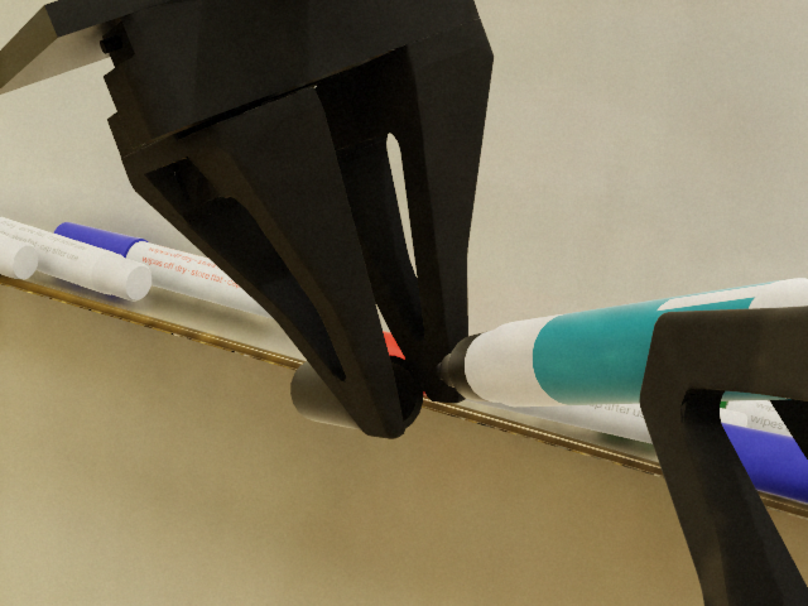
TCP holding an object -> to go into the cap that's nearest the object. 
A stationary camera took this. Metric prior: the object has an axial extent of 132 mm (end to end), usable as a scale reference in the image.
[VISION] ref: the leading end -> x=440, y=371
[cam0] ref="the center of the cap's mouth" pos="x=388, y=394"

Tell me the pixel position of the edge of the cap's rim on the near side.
x=359, y=393
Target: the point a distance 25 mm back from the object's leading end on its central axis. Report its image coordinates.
x=492, y=366
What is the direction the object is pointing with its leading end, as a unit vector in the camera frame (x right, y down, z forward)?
[-0.38, 0.08, 0.92]
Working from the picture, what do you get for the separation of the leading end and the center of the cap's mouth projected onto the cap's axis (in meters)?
0.0220
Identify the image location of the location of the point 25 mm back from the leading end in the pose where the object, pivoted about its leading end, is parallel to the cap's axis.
x=501, y=374
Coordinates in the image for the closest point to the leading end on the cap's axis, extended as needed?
x=434, y=398
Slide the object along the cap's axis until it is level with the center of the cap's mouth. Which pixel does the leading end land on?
x=393, y=369
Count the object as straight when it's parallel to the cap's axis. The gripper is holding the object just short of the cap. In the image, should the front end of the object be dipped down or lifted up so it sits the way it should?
up
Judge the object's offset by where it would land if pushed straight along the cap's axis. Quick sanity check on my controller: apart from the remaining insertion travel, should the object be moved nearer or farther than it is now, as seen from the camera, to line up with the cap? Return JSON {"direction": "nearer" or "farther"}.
{"direction": "nearer"}
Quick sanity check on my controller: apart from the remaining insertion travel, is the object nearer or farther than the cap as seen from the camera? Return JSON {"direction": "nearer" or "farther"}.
{"direction": "farther"}
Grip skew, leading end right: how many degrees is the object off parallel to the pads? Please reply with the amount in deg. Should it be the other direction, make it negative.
-1
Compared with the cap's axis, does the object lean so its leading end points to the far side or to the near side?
far side
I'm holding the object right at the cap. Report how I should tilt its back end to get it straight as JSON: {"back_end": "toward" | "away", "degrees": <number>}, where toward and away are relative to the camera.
{"back_end": "away", "degrees": 5}
